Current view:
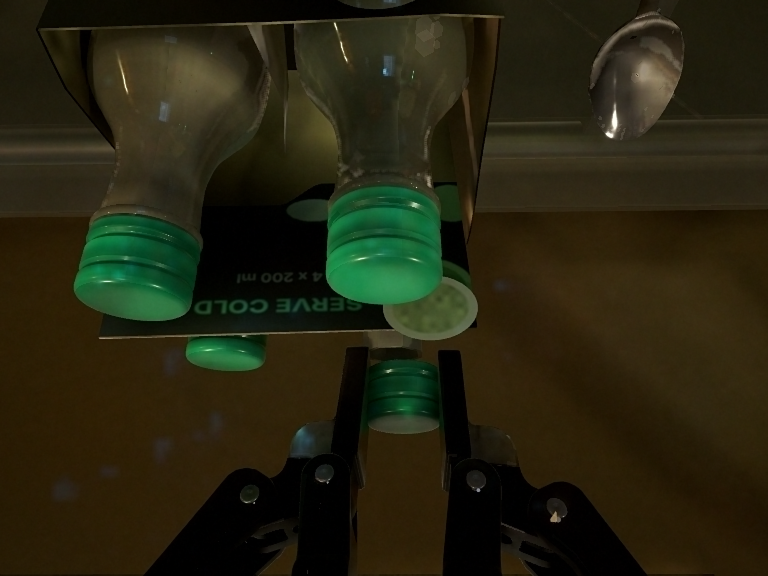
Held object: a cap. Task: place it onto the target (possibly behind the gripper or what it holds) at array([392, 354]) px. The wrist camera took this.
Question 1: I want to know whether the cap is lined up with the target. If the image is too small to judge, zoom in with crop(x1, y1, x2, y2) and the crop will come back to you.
crop(320, 330, 460, 470)
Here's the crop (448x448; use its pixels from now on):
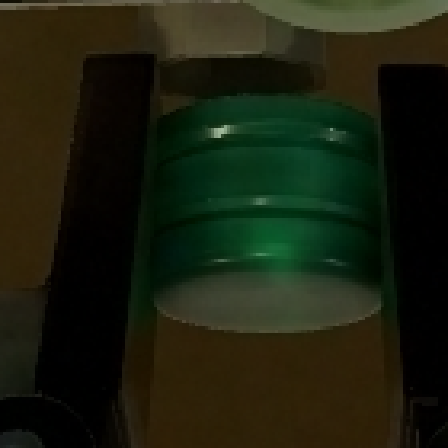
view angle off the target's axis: 73.6°
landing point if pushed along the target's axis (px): (266, 90)
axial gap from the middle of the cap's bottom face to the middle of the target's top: 0.0051 m
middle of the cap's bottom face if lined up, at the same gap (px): (233, 128)
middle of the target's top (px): (233, 79)
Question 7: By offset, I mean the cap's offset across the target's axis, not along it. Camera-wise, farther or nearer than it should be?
Farther
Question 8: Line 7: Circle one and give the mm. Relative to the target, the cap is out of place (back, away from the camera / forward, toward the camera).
Back, away from the camera, 4.1 mm
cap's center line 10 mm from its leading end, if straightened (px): (268, 235)
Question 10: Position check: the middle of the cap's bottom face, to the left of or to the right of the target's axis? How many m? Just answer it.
0.0034 m right
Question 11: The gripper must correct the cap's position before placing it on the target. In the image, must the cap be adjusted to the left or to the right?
To the left
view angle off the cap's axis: 68.6°
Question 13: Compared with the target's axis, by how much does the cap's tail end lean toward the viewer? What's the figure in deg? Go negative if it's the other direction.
7.1
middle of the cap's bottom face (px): (266, 138)
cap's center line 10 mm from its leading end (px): (266, 231)
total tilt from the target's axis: 7.3°
